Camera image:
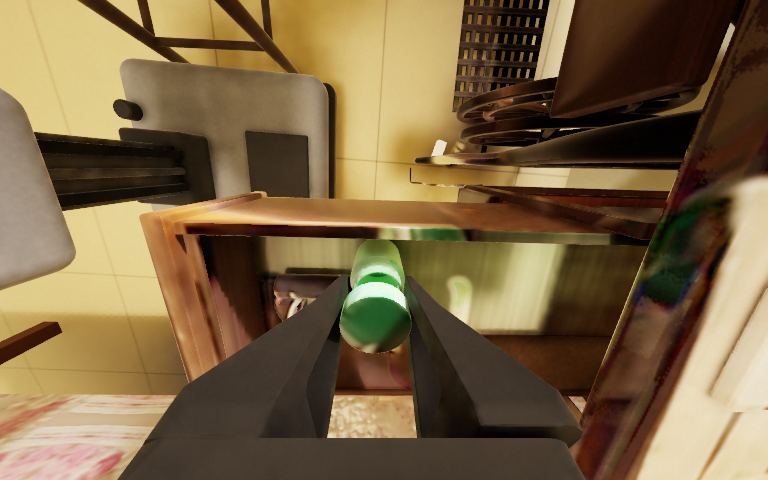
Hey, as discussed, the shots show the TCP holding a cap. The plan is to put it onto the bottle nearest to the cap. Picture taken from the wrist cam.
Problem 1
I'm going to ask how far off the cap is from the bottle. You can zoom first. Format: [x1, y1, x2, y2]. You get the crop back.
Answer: [330, 250, 440, 360]
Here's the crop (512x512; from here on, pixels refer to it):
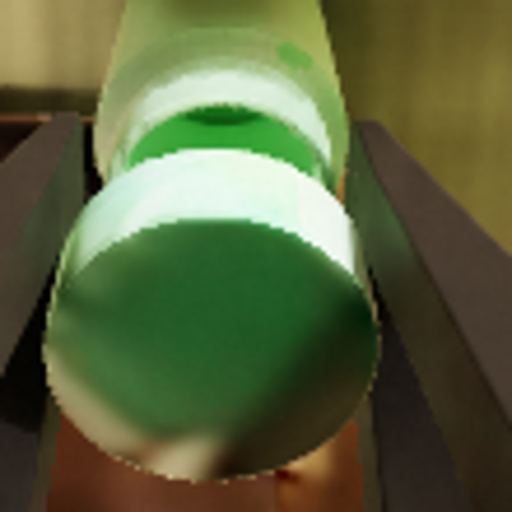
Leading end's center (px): (213, 277)
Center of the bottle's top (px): (220, 203)
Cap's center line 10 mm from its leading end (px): (212, 350)
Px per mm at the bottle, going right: 9.5
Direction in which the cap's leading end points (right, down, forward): [-0.03, -0.36, 0.93]
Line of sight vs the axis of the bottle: 31°
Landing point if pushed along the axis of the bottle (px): (214, 219)

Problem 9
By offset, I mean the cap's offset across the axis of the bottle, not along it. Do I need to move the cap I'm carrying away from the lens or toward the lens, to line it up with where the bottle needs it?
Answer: I need to move it toward the lens.

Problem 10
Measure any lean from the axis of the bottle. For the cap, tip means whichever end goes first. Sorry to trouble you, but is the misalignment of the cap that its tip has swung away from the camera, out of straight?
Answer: No
